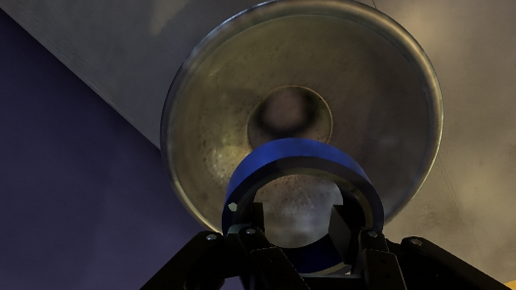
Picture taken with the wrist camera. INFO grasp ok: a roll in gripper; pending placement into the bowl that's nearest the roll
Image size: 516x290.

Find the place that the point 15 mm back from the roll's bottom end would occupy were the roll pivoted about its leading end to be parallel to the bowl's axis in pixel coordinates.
(298, 222)

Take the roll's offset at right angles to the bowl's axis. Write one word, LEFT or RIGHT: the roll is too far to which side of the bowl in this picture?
LEFT

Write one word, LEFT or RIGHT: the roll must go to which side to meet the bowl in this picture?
RIGHT

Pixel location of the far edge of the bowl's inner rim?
(304, 253)

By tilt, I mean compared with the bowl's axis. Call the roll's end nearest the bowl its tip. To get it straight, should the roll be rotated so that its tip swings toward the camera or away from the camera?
Toward the camera

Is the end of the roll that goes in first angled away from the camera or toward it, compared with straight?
away

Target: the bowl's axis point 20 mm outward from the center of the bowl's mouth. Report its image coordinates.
(296, 184)

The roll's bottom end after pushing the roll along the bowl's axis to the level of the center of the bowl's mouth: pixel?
(292, 181)

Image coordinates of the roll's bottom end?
(296, 208)

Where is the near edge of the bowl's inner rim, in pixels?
(274, 14)

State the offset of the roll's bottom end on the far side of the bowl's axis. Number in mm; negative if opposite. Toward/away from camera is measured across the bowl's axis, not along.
10.0

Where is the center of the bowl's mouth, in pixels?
(294, 169)

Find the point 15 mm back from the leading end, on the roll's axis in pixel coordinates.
(297, 221)

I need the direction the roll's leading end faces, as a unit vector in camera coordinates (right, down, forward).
[0.06, -0.56, 0.83]

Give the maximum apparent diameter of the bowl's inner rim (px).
269

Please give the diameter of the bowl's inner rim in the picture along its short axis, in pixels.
239

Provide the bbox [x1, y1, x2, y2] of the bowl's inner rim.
[167, 10, 432, 253]
